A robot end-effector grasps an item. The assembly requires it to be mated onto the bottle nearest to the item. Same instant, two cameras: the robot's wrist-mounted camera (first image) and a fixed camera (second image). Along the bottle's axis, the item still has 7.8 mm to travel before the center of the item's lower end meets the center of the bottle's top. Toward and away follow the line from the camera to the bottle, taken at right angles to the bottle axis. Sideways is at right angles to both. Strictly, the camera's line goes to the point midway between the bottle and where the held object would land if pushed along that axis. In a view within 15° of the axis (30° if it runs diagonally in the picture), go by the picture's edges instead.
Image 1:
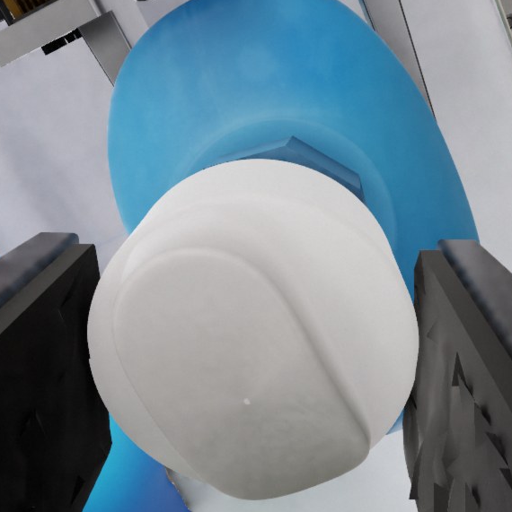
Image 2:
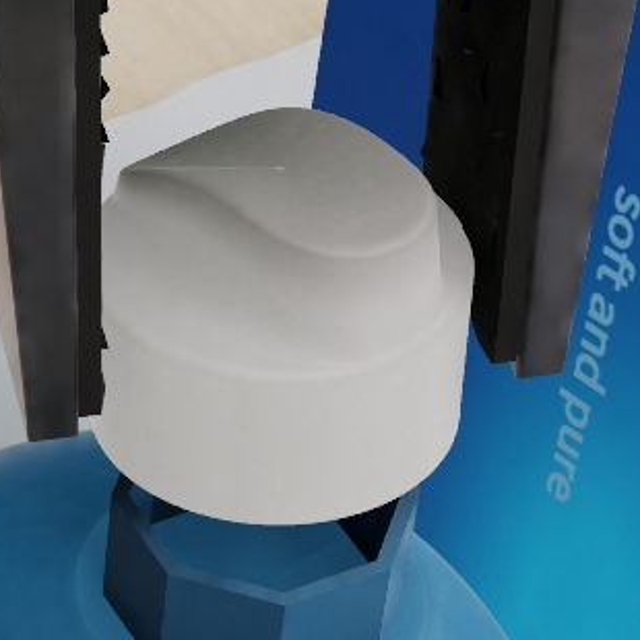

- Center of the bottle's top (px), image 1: [272, 255]
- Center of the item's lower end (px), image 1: [261, 295]
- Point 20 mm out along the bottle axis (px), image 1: [253, 304]
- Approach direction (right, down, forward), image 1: [0.07, -0.33, 0.94]
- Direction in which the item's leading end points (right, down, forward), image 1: [0.01, -0.42, 0.91]
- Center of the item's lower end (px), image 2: [274, 402]
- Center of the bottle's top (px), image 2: [267, 491]
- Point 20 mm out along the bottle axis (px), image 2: [289, 319]
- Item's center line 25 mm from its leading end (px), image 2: [280, 161]
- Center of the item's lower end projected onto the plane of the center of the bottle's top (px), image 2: [266, 468]
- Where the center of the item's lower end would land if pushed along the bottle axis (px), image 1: [268, 276]
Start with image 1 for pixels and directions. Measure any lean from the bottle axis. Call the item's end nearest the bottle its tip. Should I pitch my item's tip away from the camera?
Yes.
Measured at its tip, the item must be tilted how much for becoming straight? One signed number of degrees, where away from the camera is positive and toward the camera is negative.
+3.7°
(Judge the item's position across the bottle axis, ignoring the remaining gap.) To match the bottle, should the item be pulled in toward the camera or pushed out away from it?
Pulled in
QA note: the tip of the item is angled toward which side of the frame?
Left
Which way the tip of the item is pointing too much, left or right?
It points too much to the left.
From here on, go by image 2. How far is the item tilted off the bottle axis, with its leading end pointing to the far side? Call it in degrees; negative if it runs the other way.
-3.8
